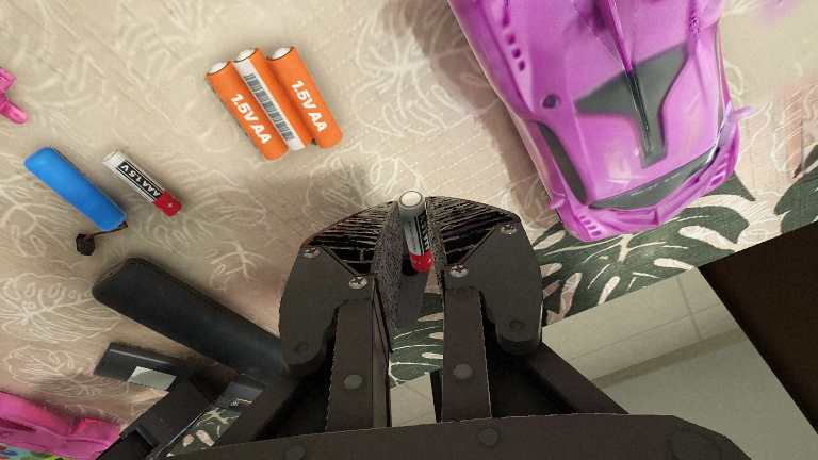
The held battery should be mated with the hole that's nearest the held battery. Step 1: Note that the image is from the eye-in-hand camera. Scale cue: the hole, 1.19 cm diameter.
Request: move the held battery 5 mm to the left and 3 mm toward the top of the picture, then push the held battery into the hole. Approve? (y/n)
No. Swing the held battery's rear end 10° to the right and 28° toward the bottom of the picture, pivoting on its leading end. Then make that move, and slide it straight in.
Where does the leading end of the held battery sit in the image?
[423, 264]
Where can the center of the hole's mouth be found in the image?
[409, 264]
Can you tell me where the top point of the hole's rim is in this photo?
[409, 253]
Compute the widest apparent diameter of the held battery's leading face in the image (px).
22 px
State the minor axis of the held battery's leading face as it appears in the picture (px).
17 px
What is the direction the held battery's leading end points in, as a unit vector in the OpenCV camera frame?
[0.13, 0.63, 0.76]
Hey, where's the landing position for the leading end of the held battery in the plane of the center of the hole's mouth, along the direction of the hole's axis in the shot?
[419, 269]
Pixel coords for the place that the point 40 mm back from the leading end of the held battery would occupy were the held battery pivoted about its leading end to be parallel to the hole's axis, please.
[430, 251]
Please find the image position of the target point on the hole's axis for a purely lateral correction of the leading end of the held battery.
[411, 258]
